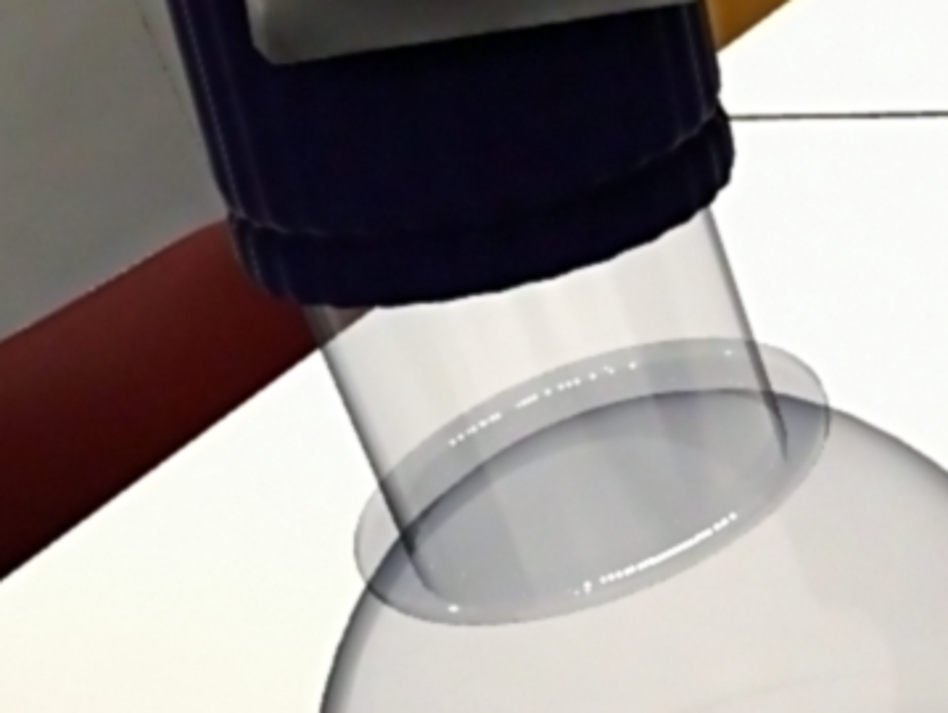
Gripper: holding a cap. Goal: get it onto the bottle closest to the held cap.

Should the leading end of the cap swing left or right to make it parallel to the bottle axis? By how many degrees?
Right, 7.3 deg
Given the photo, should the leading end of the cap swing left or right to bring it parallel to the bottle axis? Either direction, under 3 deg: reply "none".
Right
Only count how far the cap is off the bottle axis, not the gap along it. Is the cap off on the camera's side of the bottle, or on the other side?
the other side
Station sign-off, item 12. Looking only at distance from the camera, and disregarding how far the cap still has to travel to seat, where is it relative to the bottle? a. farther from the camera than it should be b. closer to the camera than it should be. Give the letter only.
a
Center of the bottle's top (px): (587, 460)
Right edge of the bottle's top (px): (819, 371)
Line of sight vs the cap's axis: 72.5 deg
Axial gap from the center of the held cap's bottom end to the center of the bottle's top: 17 mm
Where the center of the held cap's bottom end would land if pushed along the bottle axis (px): (584, 455)
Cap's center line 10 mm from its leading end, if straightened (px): (433, 61)
